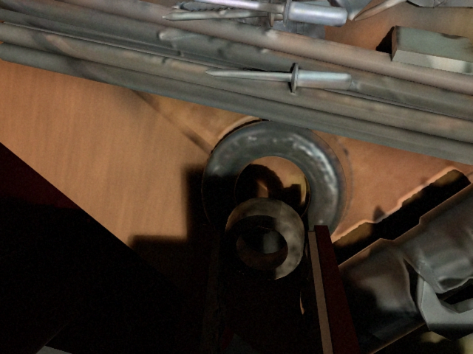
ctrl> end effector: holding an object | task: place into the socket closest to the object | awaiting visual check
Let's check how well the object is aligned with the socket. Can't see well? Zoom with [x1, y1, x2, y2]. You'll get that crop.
[130, 70, 370, 310]
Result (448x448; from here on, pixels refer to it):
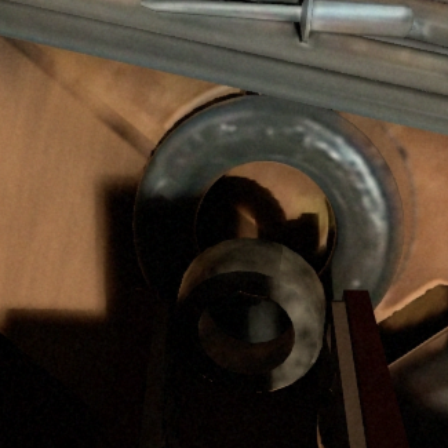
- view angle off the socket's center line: 14.4°
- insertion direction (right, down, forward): [0.16, -0.18, 0.97]

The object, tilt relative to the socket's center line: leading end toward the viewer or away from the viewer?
toward
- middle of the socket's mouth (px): (262, 236)
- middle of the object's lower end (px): (251, 304)
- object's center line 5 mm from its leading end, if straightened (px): (248, 316)
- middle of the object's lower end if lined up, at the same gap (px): (254, 268)

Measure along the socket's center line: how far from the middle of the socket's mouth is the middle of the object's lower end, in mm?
Can't tell exactly when looking along the axis: probably 12 to 25 mm. A side view would help.
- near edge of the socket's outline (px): (283, 149)

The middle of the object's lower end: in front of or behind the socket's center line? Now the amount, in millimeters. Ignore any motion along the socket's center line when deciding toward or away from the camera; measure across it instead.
5.8 mm behind
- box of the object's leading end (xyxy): [179, 237, 326, 366]
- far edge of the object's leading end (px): (236, 364)
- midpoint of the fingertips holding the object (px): (249, 339)
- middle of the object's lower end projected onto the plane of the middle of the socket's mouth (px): (259, 266)
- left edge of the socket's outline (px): (176, 216)
